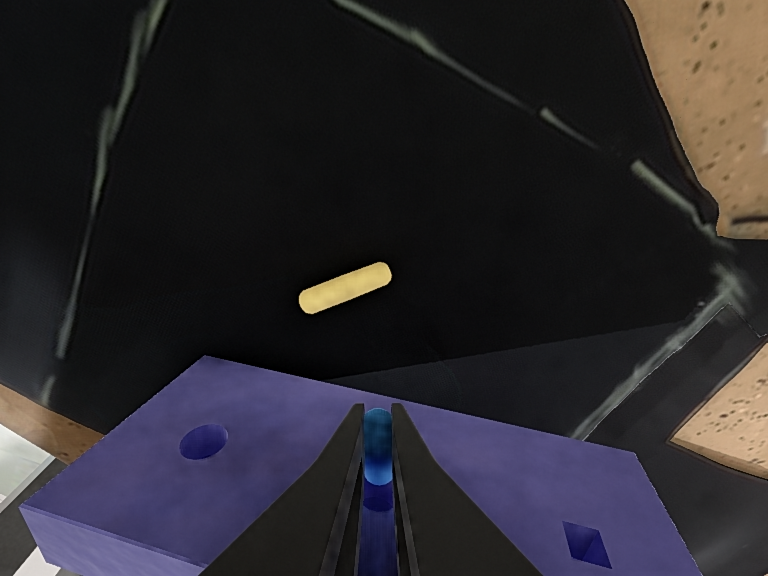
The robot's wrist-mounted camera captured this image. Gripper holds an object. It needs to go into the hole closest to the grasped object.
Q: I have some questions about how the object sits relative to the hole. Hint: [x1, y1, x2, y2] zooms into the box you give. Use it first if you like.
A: [300, 406, 470, 576]
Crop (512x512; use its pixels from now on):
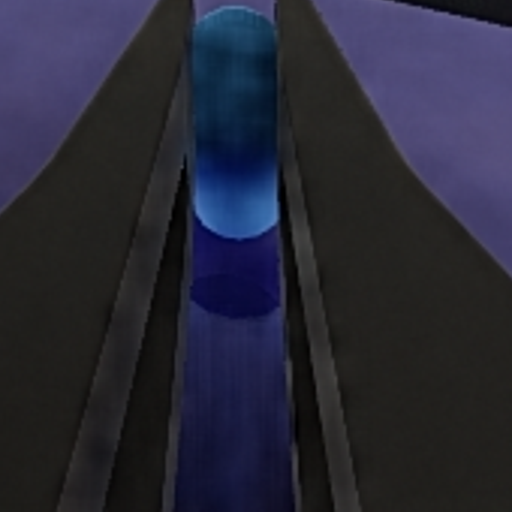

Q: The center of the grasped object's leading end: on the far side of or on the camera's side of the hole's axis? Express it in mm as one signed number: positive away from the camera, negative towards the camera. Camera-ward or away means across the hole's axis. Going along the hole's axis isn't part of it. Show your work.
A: Leading end at [240, 206], hole at [237, 246]
Gap along the axis ≈ 2.4 mm
Pushed straight in, it lands at [238, 221]
Its miss has a component of 24.8 px away from the camera
Scale that way ≈ 8.57 px/mm
Offset = 24.8 / 8.57 = 2.9 mm
Answer: +2.9

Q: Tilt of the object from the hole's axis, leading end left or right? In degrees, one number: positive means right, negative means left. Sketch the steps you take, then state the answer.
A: Leading end at [240, 206]
20 mm back along its center line: [234, 69]
If it were straight, that would be at [259, 67]
The difference has a component of 25.0 px left
At about 10.07 px/mm, that's 25.0 / 10.07 = 2.5 mm
Its rear end leans asin(2.5 / 20) = 7° that way, so its leading end points right
Answer: +7

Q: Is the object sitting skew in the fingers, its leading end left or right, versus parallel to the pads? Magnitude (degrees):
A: 1° right

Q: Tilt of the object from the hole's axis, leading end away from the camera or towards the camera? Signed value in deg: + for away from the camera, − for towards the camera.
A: +2

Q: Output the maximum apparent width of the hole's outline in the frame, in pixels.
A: 145

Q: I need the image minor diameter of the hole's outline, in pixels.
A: 132

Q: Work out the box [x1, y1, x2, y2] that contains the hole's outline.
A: [164, 183, 309, 319]

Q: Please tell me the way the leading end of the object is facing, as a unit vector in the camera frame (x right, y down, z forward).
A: [0.03, 0.91, 0.42]

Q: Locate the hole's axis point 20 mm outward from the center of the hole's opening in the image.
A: [256, 108]

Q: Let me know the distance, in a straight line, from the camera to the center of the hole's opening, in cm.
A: 12.7 cm
